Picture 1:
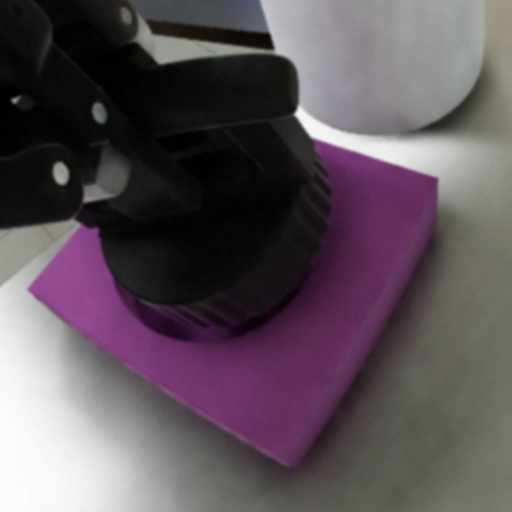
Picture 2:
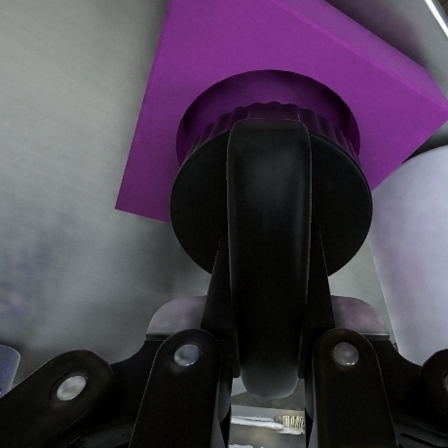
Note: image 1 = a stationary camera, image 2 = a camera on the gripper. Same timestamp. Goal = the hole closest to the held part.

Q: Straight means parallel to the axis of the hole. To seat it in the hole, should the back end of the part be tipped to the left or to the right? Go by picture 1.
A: right
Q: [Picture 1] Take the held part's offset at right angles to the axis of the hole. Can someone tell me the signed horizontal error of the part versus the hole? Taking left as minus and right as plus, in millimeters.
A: +7.5 mm
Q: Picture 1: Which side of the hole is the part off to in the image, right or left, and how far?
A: Right, 7.5 mm
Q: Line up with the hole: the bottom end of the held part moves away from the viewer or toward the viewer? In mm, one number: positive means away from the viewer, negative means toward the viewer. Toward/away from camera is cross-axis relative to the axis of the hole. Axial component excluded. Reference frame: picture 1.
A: +3.2
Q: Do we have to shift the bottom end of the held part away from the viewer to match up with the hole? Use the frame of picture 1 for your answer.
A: yes
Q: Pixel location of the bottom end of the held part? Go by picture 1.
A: x=229, y=222
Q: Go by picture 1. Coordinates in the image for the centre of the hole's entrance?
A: x=212, y=241
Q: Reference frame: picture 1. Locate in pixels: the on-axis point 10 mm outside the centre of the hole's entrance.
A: x=203, y=226
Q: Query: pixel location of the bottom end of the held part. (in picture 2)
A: x=273, y=191
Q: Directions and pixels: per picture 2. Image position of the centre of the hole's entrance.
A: x=269, y=158
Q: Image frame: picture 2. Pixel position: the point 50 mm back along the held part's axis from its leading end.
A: x=270, y=288
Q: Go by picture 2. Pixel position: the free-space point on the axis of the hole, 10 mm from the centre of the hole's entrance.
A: x=270, y=176
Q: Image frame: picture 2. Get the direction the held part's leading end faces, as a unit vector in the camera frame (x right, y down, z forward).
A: [-0.01, -0.60, 0.80]
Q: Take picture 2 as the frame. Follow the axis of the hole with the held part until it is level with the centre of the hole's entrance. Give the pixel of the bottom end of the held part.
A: x=272, y=174
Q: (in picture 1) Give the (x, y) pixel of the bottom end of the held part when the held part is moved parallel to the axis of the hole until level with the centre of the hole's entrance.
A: x=236, y=237
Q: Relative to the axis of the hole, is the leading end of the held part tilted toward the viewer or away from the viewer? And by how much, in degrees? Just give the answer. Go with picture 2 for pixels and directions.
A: away, 15 deg
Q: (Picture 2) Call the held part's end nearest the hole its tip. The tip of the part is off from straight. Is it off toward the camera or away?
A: away
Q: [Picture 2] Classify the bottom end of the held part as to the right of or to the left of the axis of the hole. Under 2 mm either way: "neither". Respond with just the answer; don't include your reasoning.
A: neither
